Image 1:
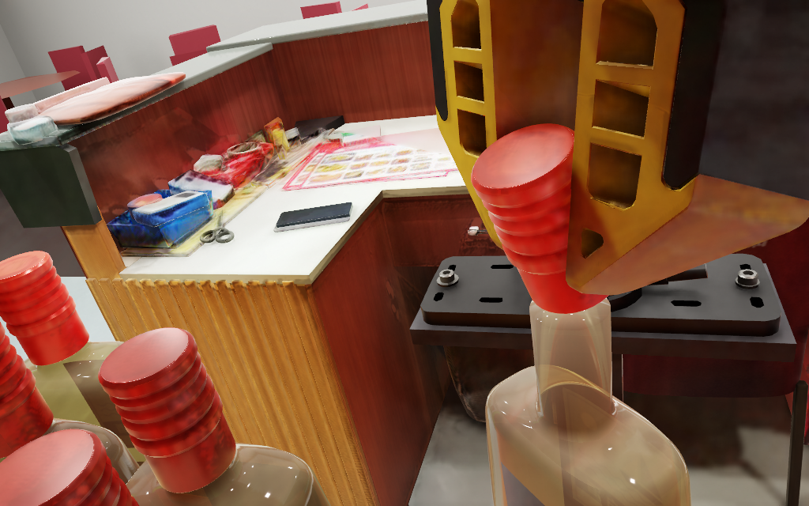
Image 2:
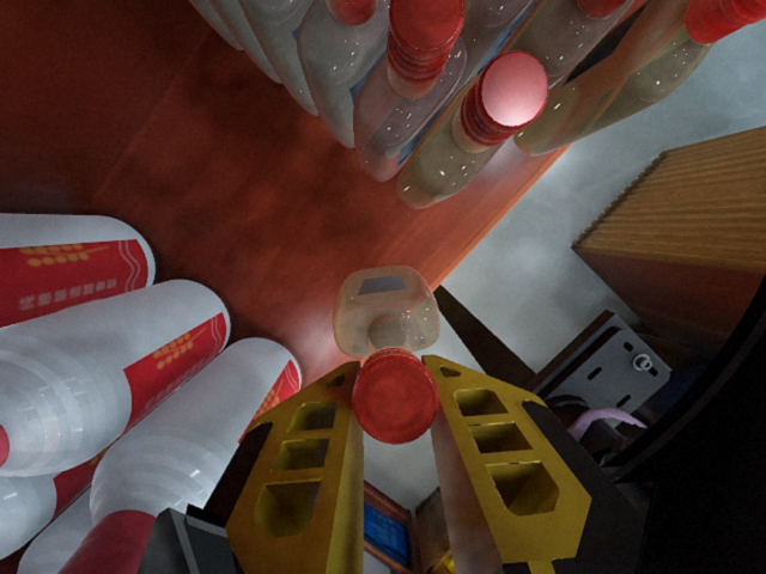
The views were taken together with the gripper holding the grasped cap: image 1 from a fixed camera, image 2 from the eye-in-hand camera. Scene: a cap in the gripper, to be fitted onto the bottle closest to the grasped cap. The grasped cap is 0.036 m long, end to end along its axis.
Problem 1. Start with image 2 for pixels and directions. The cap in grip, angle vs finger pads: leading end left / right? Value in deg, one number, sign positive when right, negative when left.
0

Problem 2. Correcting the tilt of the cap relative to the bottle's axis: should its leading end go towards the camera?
Yes

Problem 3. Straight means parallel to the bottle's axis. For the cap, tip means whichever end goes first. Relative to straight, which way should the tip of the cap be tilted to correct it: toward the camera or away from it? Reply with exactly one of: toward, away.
toward

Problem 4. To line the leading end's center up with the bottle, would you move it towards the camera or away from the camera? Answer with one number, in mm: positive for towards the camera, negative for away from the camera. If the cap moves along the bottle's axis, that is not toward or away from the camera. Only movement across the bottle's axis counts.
2

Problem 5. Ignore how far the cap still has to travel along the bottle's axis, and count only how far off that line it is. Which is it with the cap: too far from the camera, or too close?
Too far from the camera, 2 mm.
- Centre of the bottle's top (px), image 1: (569, 307)
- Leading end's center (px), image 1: (573, 281)
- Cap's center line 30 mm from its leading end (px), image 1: (532, 180)
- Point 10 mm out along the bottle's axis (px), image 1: (566, 270)
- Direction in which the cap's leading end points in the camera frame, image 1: [0.44, 0.71, 0.55]
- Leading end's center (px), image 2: (392, 374)
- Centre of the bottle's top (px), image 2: (390, 362)
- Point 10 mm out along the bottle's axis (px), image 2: (391, 374)
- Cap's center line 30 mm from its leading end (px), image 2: (394, 393)
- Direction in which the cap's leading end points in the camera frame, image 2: [0.01, 0.11, 0.99]
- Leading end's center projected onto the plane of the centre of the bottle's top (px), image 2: (391, 366)
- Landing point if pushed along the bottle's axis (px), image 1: (574, 303)

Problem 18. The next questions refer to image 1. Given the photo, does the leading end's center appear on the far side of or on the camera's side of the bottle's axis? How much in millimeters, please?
Far side, 1 mm

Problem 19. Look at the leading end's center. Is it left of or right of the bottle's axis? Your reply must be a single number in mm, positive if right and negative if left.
1

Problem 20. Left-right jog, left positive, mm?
1 mm
